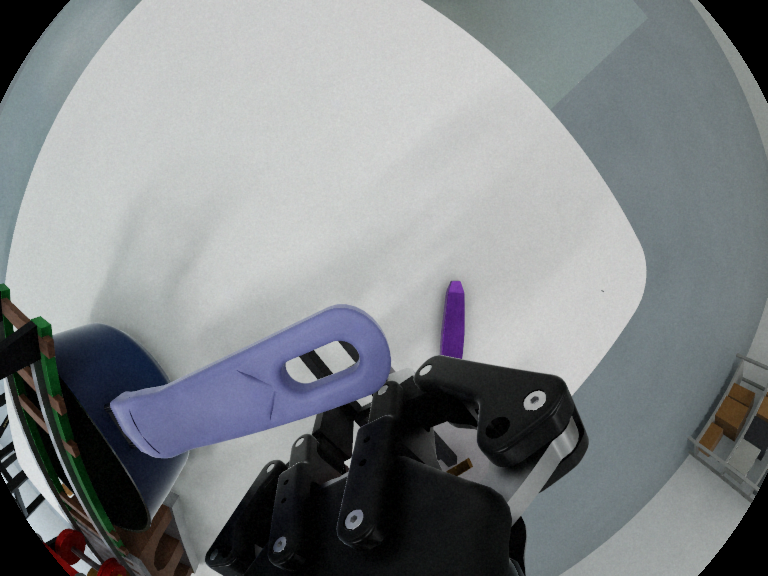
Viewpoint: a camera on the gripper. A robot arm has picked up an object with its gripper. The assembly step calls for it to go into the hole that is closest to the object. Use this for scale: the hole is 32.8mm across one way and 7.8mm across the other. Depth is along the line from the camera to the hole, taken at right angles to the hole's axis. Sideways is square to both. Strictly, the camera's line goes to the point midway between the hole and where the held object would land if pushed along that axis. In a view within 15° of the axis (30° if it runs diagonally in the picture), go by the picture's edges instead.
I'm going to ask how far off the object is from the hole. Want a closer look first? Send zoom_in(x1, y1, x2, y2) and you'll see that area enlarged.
zoom_in(230, 280, 480, 530)
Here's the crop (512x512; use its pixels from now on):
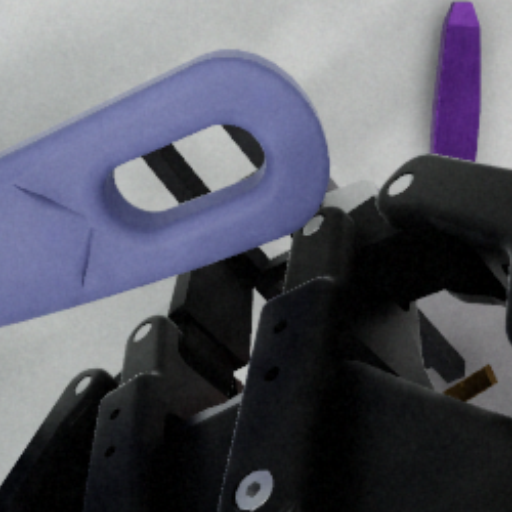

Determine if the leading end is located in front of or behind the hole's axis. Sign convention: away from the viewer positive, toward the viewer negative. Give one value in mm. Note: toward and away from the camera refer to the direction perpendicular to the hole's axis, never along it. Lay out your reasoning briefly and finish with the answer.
Leading end at (419, 386), hole at (441, 404)
Gap along the axis ≈ 5.8 mm
Pushed straight in, it lands at (429, 395)
Its miss has a component of 15.3 px away from the viewer
Scale that way ≈ 2.24 px/mm
Offset = 15.3 / 2.24 = 6.8 mm
So: 6.8

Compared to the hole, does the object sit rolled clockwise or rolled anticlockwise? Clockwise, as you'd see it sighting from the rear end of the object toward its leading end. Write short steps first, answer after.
Across its leading end, its midline runs from (375, 400) to (465, 368)
Matched to the hole, that would run from (375, 410) to (464, 358)
So it's rolled about 16° clockwise
So: Clockwise

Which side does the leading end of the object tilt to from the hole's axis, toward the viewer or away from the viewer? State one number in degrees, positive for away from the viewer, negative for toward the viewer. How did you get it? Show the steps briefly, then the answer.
Leading end at (419, 386)
50 mm back along its center line: (318, 280)
If it were straight, that would be at (319, 290)
The difference has a component of 8.5 px away from the viewer
At about 1.85 px/mm, that's 8.5 / 1.85 = 4.6 mm
Its rear end leans asin(4.6 / 50) = 5° that way, so its leading end points toward the viewer
So: -5

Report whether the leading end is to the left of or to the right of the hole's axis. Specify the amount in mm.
Left, 0.3 mm
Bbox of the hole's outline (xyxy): [393, 367, 491, 439]
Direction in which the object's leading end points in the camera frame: [0.60, 0.79, 0.08]
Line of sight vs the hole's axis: 44°
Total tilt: 6°
